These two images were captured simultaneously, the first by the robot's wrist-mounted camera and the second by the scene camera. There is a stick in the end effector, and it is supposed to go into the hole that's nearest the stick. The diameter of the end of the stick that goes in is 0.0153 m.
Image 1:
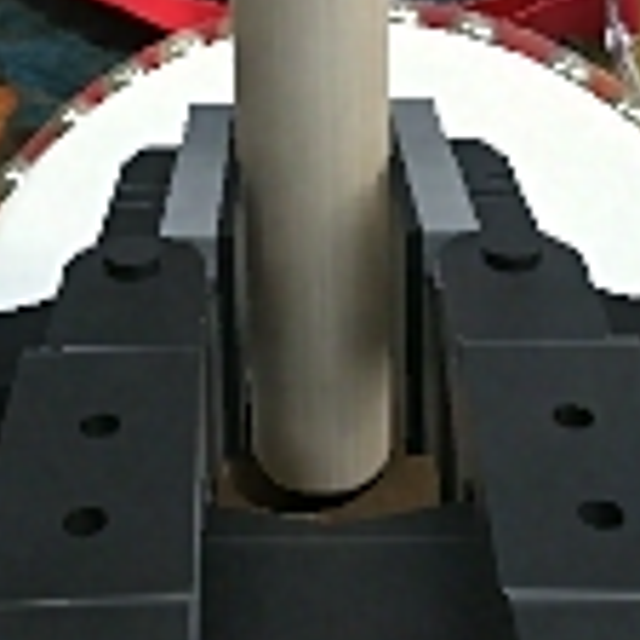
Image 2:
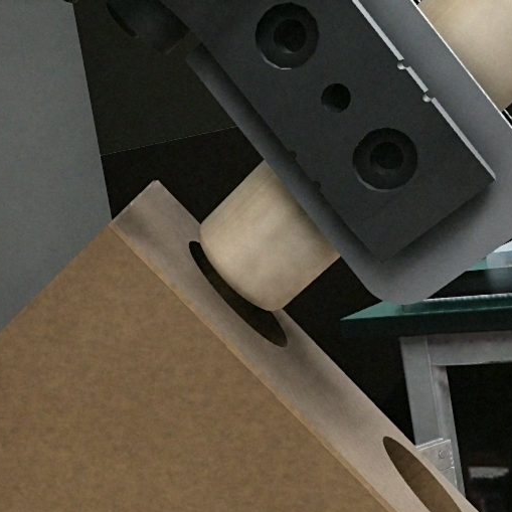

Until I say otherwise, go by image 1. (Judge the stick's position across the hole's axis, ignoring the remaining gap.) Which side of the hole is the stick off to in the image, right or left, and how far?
Right, 1.7 mm
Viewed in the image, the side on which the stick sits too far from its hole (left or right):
Right
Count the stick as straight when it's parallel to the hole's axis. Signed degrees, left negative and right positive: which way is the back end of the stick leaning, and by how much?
+6°
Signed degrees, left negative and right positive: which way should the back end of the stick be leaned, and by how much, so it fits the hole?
-6°
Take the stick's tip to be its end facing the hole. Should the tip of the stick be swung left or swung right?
It should be swung right.
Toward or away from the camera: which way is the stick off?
Toward the camera
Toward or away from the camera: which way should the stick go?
Away from the camera
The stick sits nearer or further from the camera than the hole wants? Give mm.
Nearer, 2.5 mm.
